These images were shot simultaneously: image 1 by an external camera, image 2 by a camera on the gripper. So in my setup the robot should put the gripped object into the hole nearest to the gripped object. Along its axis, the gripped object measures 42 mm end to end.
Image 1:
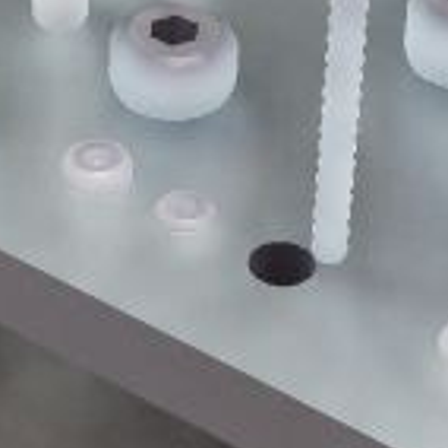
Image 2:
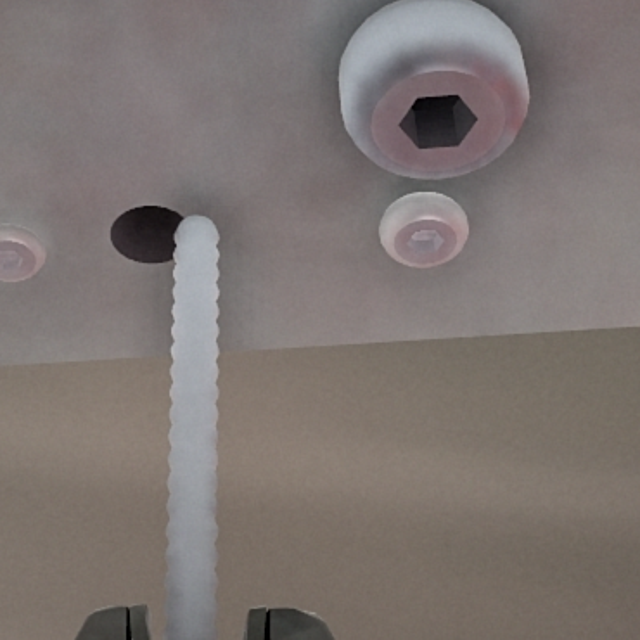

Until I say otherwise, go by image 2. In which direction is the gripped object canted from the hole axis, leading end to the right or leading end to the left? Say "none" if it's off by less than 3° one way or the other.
none

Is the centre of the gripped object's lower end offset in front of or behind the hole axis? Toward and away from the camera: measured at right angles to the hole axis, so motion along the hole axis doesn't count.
In front

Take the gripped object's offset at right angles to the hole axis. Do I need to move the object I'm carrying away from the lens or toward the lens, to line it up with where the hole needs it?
I need to move it away from the lens.

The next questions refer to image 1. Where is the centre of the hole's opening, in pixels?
(282,263)

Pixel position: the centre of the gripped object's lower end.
(328,254)

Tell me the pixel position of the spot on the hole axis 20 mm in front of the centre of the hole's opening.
(293,83)

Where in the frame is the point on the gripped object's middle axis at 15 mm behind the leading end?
(339,118)

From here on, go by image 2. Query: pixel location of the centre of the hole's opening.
(151,235)

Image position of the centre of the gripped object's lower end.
(196,228)

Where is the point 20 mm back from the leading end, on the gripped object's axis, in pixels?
(193,443)

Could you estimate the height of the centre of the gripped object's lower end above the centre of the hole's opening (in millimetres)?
1.6

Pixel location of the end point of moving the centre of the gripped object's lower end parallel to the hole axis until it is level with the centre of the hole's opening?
(196,213)

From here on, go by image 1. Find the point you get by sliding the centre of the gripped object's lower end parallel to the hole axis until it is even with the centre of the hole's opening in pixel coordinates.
(327,268)
